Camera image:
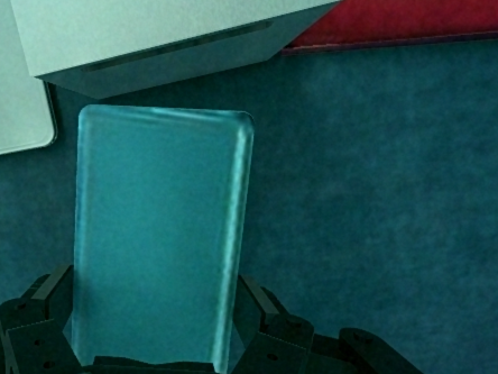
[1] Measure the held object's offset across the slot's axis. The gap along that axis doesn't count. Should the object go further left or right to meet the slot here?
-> right
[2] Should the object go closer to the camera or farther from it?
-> Closer
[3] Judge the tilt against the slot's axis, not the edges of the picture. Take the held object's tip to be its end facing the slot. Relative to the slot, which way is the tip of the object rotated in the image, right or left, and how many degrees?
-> Right, 13 degrees
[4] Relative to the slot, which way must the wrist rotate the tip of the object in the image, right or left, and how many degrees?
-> Left, 13 degrees
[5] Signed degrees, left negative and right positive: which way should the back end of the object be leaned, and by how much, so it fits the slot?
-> +13°
